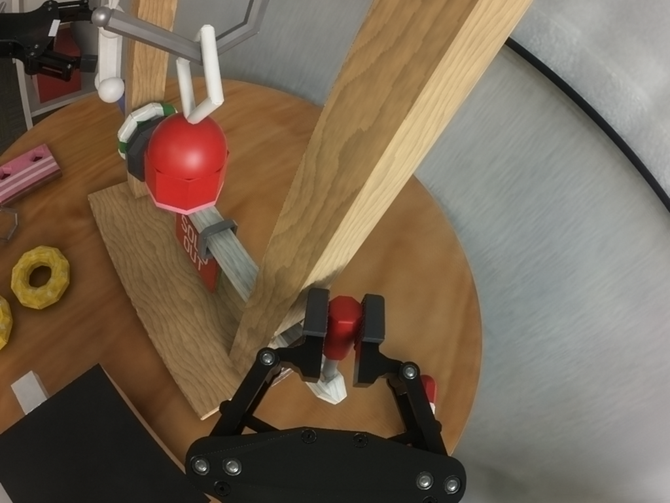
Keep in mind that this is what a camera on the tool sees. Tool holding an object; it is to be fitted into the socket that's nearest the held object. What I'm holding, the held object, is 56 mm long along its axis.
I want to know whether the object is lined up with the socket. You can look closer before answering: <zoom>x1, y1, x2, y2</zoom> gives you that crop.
<zoom>290, 310, 390, 410</zoom>
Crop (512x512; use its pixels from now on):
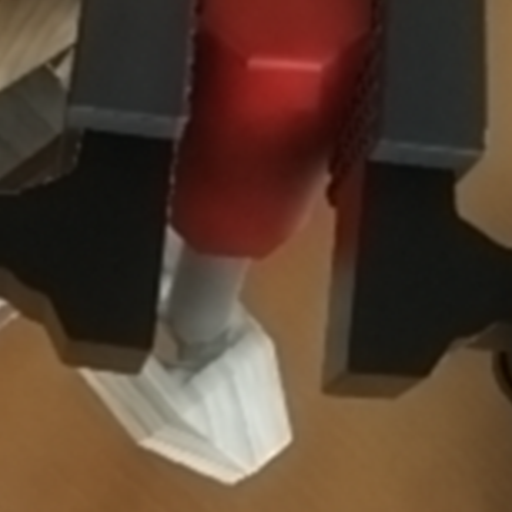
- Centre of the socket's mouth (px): (183, 323)
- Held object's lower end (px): (192, 331)
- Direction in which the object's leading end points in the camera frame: [-0.14, 0.72, 0.68]
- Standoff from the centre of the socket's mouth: 1 mm
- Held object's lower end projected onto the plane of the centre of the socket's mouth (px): (187, 334)
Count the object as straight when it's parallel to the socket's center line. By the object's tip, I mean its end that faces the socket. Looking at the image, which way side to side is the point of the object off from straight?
Right
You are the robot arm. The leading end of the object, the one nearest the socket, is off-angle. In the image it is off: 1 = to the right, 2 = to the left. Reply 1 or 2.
1
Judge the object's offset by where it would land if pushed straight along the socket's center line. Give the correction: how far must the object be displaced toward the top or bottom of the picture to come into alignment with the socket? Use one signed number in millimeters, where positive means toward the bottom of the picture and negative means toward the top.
-1 mm
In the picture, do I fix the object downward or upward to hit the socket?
Fix it upward in the picture.
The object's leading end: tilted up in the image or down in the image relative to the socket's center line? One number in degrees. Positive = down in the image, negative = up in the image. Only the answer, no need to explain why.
8.8
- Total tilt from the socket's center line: 16.2°
